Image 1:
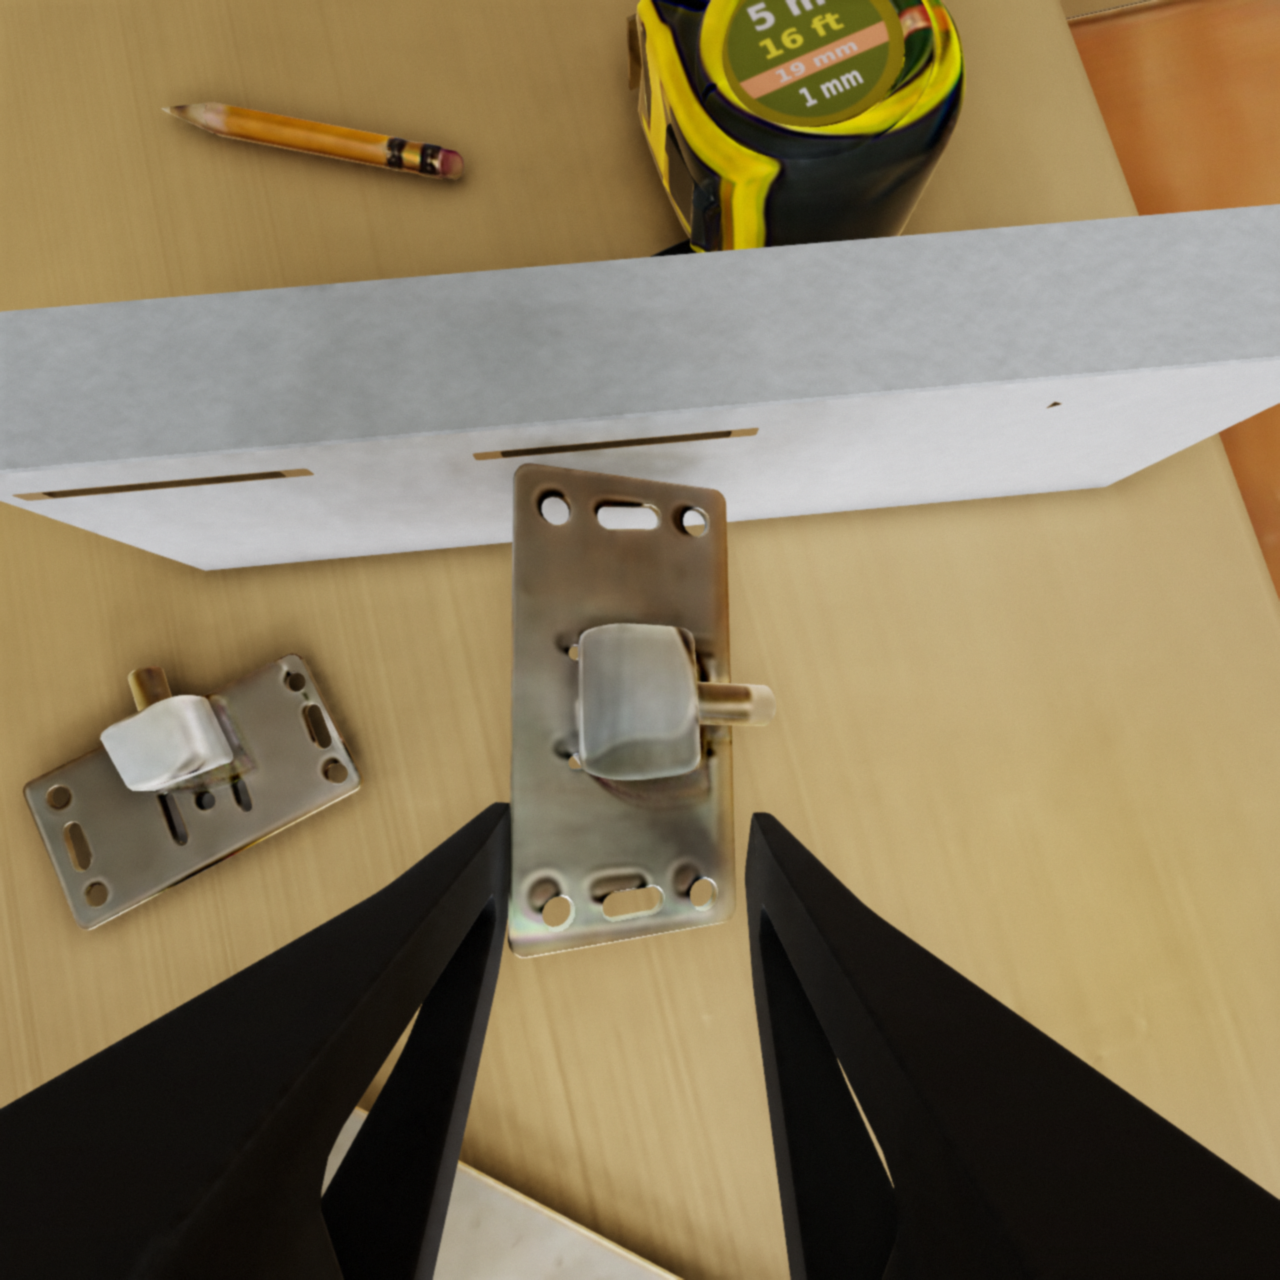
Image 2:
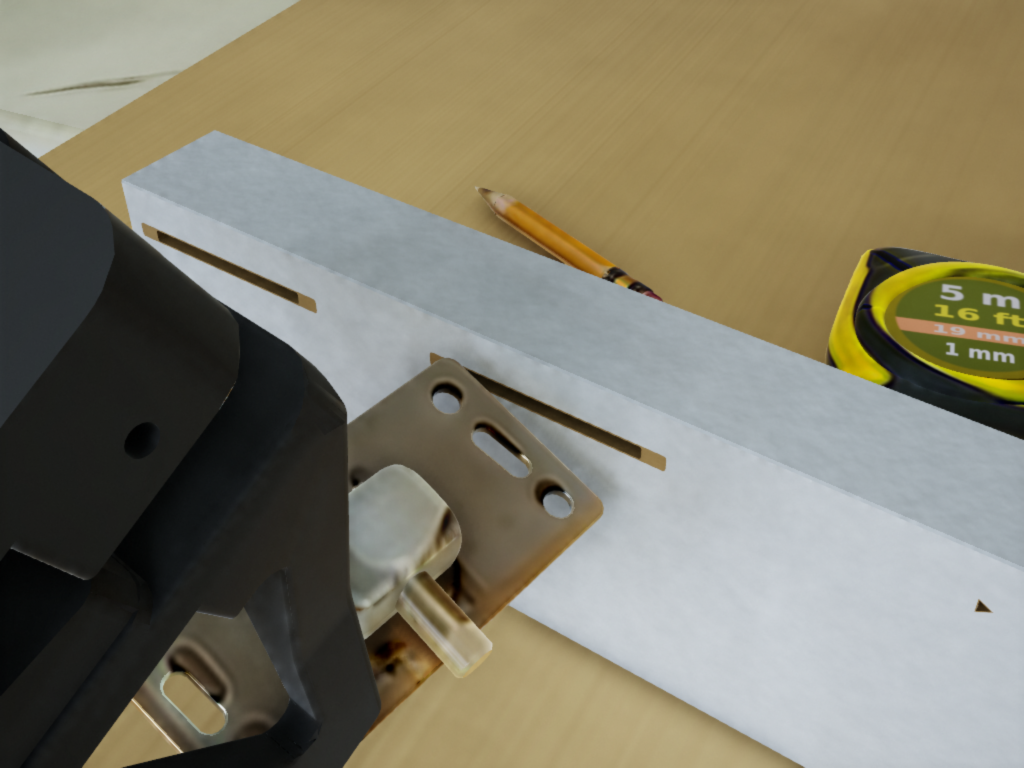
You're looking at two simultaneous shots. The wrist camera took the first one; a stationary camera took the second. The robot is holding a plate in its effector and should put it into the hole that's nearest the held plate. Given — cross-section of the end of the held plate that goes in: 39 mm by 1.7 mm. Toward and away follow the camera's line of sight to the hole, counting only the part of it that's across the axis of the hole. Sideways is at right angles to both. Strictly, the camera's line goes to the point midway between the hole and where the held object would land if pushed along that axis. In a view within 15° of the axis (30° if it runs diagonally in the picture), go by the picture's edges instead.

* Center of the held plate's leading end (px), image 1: x=624, y=475
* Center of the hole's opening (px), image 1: x=616, y=444
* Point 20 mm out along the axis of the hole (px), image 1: x=627, y=556
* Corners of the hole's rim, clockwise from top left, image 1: x=499, y=451, x=732, y=430, x=729, y=437, x=502, y=457
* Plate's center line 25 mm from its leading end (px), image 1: x=626, y=619
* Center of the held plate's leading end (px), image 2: x=526, y=428
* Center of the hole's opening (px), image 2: x=541, y=408
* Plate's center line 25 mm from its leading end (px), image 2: x=425, y=511
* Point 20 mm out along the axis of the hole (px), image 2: x=472, y=473
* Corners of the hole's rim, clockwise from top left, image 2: x=450, y=361, x=641, y=447, x=640, y=459, x=450, y=373
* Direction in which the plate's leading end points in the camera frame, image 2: [0.65, -0.50, 0.57]
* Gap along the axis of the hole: 6 mm
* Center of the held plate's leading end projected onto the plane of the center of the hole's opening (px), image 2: x=545, y=410
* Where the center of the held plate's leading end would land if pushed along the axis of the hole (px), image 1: x=621, y=443

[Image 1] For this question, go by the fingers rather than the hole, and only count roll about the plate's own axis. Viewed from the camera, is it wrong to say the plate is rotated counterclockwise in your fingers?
Yes

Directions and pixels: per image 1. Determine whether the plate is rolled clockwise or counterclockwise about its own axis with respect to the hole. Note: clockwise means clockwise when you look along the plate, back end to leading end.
Clockwise

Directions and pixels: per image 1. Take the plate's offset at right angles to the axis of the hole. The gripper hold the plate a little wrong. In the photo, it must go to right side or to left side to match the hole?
Left side

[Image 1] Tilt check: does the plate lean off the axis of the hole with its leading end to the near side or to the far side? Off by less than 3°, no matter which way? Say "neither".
neither

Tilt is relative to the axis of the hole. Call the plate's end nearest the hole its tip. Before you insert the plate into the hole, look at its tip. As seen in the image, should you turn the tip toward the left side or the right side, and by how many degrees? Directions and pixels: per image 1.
The left side, 4.8 degrees

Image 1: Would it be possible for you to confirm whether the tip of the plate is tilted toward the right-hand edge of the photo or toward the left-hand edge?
It is tilted toward the right-hand edge.

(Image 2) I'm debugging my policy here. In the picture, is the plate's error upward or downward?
Downward

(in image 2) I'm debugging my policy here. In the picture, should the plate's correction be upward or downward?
Upward

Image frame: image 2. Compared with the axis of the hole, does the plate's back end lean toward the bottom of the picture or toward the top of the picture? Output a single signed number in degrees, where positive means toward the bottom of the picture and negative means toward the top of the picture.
-3.2
